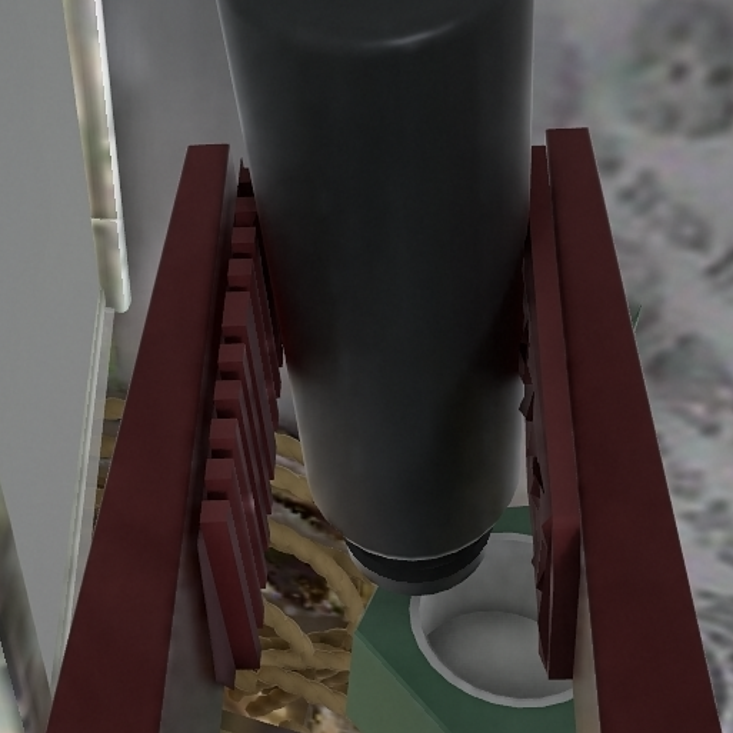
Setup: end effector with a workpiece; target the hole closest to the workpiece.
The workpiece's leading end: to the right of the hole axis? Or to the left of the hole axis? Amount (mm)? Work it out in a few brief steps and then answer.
Leading end at [418, 535], hole at [515, 615]
Gap along the axis ≈ 15.9 mm
Pushed straight in, it lands at [406, 614]
Its miss has a component of 106.7 px to the left
Scale that way ≈ 8.08 px/mm
Offset = 106.7 / 8.08 = 13.2 mm
Answer: 13.2 mm left
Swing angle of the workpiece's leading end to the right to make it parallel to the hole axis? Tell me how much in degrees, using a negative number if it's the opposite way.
-6
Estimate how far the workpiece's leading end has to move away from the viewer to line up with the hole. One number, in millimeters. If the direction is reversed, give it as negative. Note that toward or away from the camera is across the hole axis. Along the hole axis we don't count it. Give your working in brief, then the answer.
Leading end at [418, 535], hole at [515, 615]
Gap along the axis ≈ 15.9 mm
Pushed straight in, it lands at [406, 614]
Its miss has a component of 20.0 px toward the viewer
Scale that way ≈ 6.56 px/mm
Offset = 20.0 / 6.56 = 3.0 mm
Answer: 3.0
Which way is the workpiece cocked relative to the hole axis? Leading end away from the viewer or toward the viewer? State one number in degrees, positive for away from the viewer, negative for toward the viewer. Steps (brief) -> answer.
If it were straight, the workpiece would be seen about 39° from end-on
It's seen about 29° from end-on
Its tail end leans 39 - 29 = 10° toward the viewer, so its leading end points away from the viewer
Answer: 10
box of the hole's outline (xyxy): [419, 540, 610, 698]
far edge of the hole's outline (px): [526, 541]
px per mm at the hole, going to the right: 8.1
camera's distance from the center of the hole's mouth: 19.6 cm
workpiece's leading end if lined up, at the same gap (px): [533, 536]
